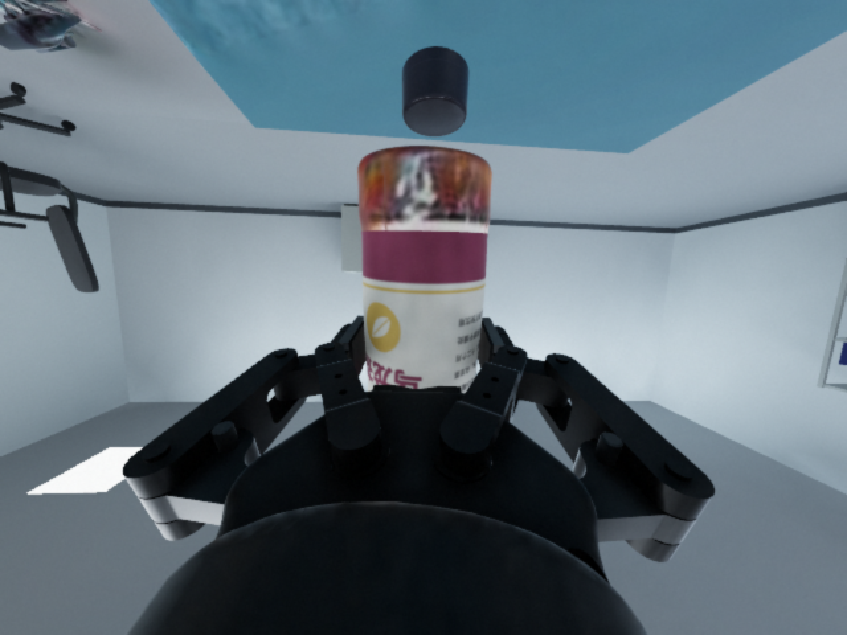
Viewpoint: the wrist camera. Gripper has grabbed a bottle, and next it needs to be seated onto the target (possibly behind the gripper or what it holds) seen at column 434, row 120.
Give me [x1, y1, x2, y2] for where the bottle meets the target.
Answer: [230, 10, 580, 360]
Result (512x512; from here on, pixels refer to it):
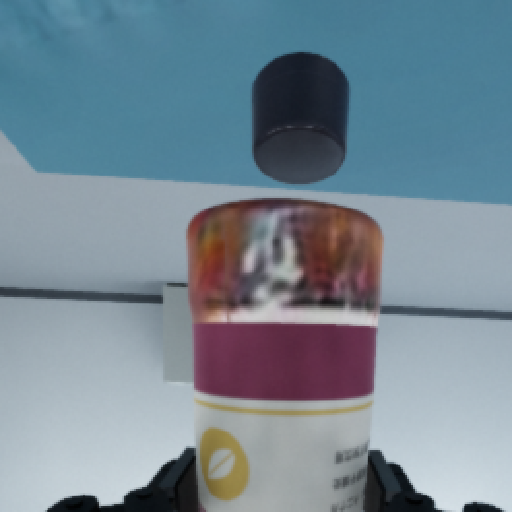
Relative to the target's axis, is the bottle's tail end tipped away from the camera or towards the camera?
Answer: away
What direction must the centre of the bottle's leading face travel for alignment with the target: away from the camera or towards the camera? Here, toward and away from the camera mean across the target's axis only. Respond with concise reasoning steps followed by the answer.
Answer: Leading end at (284, 224), target at (299, 160)
Gap along the axis ≈ 20.4 mm
Pushed straight on, it lands at (286, 156)
Its miss has a component of 3.4 px towards the camera
Scale that way ≈ 2.02 px/mm
Offset = 3.4 / 2.02 = 1.7 mm
Final answer: away
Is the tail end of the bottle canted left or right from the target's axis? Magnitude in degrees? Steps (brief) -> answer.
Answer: Leading end at (284, 224)
50 mm back along its center line: (282, 380)
If it were straight, that would be at (280, 380)
The difference has a component of 1.3 px right
At about 2.83 px/mm, that's 1.3 / 2.83 = 0.5 mm
Its tail end leans asin(0.5 / 50) = 1° that way, so its leading end points left
Final answer: 1 degree right
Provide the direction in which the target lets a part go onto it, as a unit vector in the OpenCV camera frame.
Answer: [0.03, -0.99, -0.13]
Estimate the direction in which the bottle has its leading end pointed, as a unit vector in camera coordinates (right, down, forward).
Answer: [0.02, -0.96, -0.29]
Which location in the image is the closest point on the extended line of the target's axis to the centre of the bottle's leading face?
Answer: (296, 227)
